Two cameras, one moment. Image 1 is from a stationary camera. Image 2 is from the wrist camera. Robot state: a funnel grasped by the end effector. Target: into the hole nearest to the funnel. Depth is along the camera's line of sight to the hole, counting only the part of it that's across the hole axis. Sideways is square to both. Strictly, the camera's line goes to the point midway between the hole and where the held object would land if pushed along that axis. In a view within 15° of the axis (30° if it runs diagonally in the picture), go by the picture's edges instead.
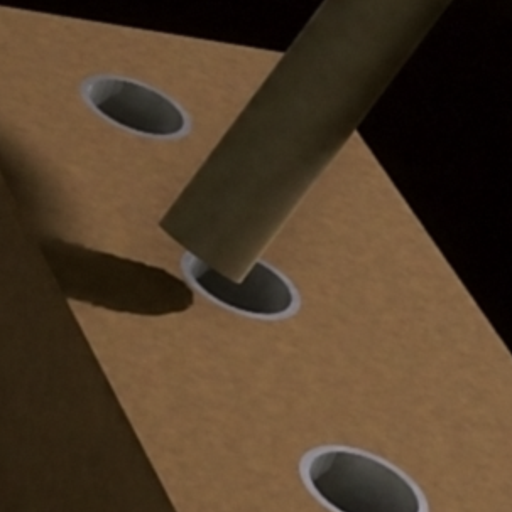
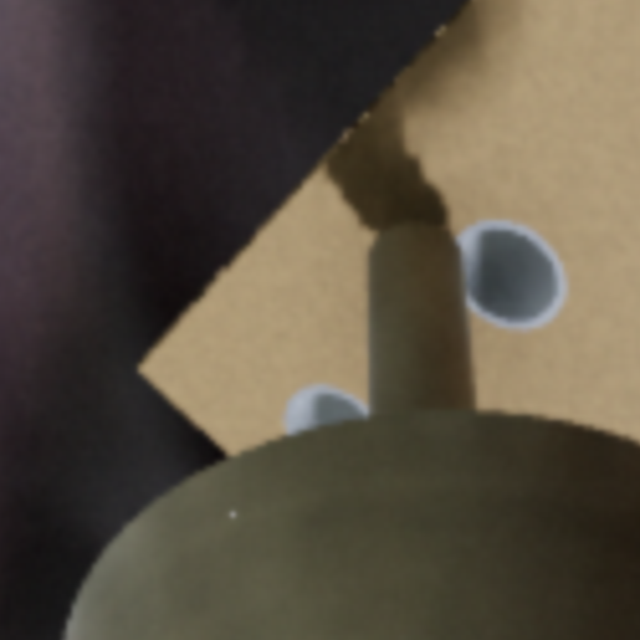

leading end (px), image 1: [199, 253]
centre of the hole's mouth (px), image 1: [240, 282]
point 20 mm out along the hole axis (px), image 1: [313, 118]
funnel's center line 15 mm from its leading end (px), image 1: [290, 131]
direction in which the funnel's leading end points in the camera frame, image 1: [-0.60, 0.80, 0.03]
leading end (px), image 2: [415, 262]
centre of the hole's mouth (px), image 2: [507, 275]
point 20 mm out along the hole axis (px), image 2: [431, 378]
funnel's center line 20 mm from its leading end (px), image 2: [422, 390]
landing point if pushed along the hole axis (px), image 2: [433, 240]
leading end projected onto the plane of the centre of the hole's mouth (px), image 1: [182, 292]
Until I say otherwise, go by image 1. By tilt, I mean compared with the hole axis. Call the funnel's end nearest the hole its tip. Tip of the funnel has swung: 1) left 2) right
1
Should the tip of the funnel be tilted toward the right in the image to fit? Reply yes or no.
yes
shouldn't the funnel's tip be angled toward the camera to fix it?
no
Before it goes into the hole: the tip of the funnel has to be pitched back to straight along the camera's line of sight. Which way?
Away from the lens
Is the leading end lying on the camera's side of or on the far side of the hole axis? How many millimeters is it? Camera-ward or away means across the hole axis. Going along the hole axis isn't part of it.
7.0 mm to the camera's side
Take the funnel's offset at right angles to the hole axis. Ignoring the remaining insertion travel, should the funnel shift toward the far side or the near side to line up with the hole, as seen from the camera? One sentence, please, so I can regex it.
It should shift toward the far side.
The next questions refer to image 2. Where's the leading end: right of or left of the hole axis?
left
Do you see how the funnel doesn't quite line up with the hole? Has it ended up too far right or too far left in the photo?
It's ended up too far left.
